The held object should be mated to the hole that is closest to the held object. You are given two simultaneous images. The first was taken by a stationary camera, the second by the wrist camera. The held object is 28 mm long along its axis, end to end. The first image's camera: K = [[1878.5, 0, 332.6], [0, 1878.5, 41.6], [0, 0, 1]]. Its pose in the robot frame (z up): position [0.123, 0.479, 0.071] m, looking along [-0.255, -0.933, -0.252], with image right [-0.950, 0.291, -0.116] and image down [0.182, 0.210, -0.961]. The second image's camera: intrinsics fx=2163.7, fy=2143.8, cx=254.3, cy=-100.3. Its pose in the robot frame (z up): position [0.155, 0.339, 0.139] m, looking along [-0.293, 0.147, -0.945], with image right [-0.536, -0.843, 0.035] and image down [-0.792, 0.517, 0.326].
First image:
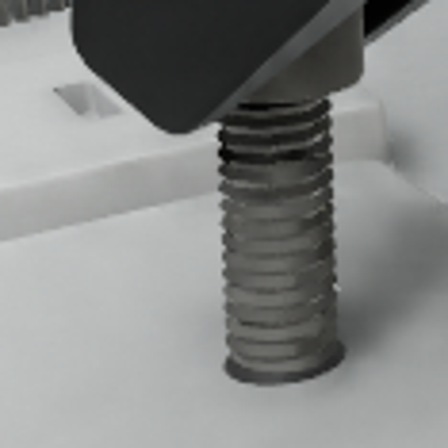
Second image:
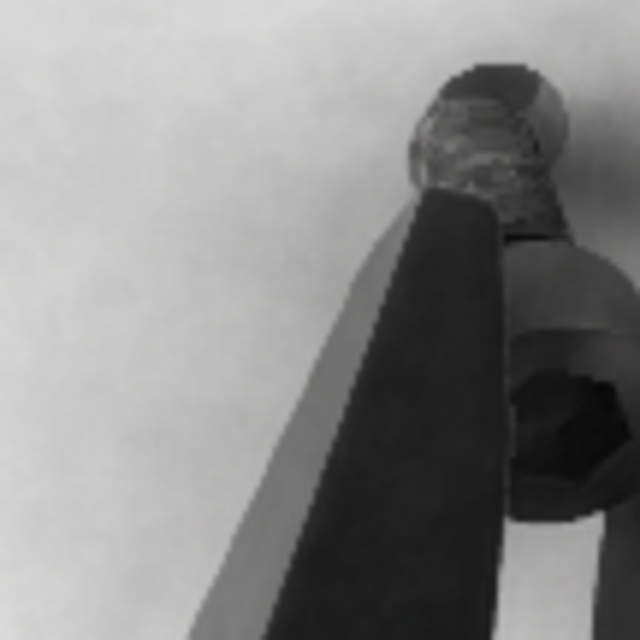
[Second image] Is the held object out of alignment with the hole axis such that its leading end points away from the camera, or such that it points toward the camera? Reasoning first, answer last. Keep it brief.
If it were straight, the held object would be seen about 27° from end-on
It's seen about 32° from end-on
Its back end leans 32 - 27 = 5° away from the camera, so its leading end points toward the camera
Answer: toward
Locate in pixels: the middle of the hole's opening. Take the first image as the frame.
(284, 356)
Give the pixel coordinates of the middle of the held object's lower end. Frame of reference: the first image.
(282, 349)
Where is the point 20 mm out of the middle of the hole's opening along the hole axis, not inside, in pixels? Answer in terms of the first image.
(250, 97)
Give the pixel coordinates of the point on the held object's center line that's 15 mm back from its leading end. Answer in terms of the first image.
(275, 150)
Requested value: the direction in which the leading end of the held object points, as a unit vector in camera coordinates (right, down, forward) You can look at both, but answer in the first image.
[0.03, 0.97, 0.25]
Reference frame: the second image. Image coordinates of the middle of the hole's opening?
(497, 129)
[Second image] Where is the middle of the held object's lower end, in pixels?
(469, 147)
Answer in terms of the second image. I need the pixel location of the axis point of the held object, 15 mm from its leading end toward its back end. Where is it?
(512, 282)
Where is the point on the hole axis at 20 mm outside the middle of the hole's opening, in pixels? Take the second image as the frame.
(549, 284)
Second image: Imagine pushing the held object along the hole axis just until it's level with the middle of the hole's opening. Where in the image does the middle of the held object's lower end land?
(466, 137)
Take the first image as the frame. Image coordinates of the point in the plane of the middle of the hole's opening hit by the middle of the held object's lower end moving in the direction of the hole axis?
(284, 368)
